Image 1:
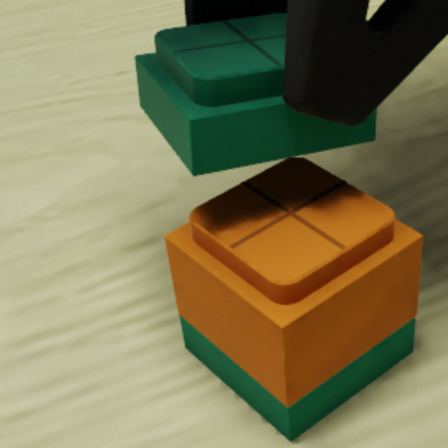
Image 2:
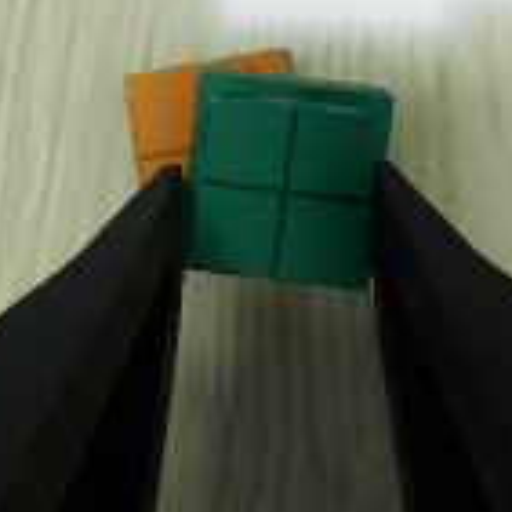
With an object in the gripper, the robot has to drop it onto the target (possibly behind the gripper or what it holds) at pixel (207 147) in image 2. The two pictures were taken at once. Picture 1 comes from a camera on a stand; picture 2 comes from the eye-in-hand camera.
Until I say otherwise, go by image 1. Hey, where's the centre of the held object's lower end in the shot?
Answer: (251, 122)
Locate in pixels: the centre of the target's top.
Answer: (290, 212)
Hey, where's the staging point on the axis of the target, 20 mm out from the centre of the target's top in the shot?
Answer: (285, 108)
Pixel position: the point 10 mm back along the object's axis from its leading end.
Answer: (249, 66)
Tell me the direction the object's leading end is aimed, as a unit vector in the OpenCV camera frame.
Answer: [0.02, 0.83, 0.56]
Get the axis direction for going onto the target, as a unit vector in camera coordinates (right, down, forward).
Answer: [0.06, 0.73, 0.68]
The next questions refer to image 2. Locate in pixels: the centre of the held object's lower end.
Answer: (284, 166)
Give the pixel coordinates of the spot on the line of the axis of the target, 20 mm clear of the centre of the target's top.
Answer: (180, 163)
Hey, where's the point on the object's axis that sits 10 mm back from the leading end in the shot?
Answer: (284, 183)
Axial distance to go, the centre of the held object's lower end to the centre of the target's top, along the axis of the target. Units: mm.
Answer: 9.0 mm
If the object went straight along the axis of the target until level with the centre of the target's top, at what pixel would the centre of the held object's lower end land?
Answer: (289, 159)
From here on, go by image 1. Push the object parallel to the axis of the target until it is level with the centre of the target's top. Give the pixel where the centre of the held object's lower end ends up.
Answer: (255, 166)
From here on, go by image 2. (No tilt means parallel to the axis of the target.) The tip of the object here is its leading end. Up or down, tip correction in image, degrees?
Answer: Down 6°
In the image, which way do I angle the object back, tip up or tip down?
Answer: Tip down
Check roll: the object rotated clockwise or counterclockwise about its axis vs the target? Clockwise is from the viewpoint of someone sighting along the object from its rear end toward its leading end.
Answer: Clockwise
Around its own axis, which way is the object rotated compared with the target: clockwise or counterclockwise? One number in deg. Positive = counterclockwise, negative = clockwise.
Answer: -18
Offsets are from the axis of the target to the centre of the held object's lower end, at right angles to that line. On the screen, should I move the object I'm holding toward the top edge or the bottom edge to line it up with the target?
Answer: top
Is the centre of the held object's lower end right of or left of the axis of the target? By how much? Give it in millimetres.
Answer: Right, 15.5 mm
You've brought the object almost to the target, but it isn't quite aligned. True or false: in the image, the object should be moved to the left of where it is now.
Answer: True
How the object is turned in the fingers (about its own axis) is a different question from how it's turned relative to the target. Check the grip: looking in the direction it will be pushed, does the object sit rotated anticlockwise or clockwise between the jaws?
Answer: It sits rotated clockwise between the jaws.
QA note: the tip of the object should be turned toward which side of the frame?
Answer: Right
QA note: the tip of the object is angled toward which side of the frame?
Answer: Left
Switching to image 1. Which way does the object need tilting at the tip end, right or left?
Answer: Right
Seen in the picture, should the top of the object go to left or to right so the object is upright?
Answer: left
